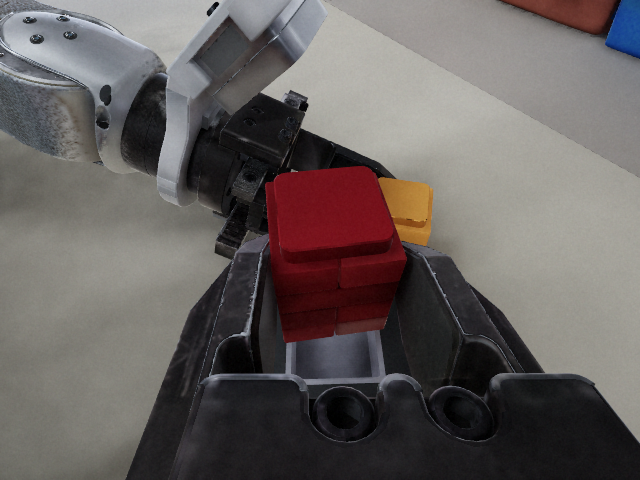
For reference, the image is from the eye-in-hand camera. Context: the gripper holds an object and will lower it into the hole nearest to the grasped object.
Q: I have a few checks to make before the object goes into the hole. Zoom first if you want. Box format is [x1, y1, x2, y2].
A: [200, 160, 470, 430]
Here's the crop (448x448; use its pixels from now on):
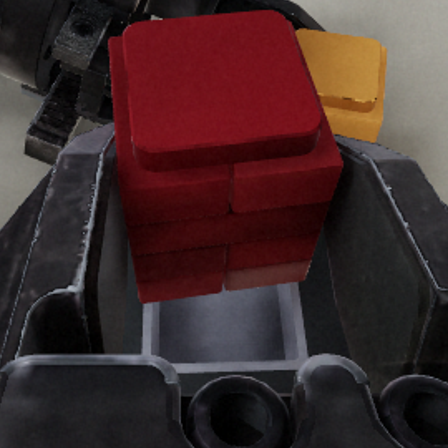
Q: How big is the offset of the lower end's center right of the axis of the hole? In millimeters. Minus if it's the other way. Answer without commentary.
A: -2.6
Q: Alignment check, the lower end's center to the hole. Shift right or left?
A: right
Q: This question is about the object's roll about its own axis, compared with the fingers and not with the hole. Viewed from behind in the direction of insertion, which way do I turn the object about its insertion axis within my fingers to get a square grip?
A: Clockwise
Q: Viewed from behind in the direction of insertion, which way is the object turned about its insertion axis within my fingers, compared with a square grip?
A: Anticlockwise
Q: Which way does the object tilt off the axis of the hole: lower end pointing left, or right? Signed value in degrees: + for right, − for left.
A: -1
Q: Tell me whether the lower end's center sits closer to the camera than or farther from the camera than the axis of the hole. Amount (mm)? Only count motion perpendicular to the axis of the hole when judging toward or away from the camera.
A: 2.8 mm farther
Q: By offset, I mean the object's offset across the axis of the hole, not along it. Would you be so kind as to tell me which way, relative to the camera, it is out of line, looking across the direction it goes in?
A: Away from the camera
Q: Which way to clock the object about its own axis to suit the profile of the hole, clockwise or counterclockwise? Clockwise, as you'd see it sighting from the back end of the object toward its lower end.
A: clockwise
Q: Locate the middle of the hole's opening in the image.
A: (221, 292)
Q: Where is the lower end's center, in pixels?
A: (210, 221)
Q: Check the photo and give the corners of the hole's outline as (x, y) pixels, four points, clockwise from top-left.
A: (154, 233), (282, 229), (299, 360), (150, 364)
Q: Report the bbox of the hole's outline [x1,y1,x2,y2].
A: [150, 229, 299, 364]
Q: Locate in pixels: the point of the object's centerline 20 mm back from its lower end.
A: (213, 164)
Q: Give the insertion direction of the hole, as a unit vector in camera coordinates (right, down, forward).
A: [0.02, 0.62, 0.78]
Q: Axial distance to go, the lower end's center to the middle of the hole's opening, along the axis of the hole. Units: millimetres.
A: 29.0 mm
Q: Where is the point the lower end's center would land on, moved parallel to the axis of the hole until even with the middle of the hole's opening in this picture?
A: (211, 281)
